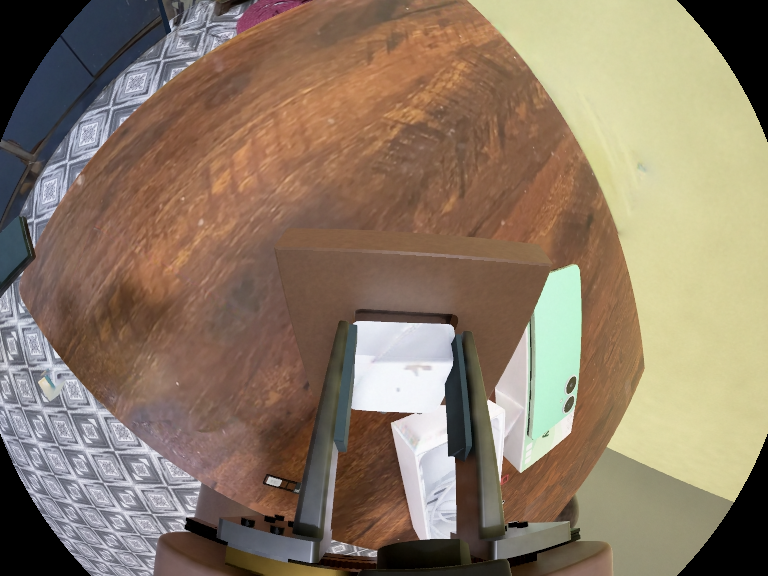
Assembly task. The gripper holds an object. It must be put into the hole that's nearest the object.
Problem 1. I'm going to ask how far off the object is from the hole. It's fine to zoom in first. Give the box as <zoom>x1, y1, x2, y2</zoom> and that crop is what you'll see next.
<zoom>310, 220, 520, 430</zoom>
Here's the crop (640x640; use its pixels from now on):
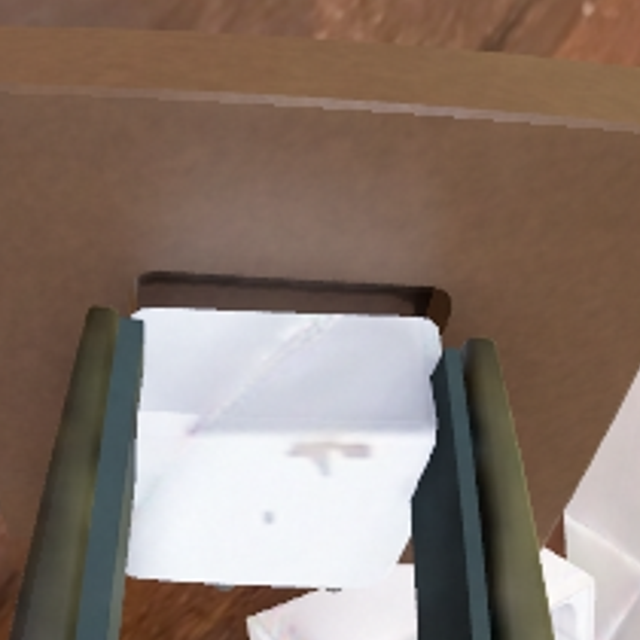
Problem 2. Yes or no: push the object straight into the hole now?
Yes. It's lined up and straight, so slide it straight in.
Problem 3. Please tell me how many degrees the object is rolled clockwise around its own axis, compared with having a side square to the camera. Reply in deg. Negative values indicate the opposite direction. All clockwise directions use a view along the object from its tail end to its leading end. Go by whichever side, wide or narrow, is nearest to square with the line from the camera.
+1
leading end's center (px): [269, 401]
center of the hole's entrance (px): [274, 387]
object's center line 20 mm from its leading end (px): [266, 510]
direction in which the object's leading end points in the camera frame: [0.06, -0.61, 0.79]
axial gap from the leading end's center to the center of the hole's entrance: 2.8 mm
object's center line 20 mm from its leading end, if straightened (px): [265, 509]
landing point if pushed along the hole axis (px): [270, 388]
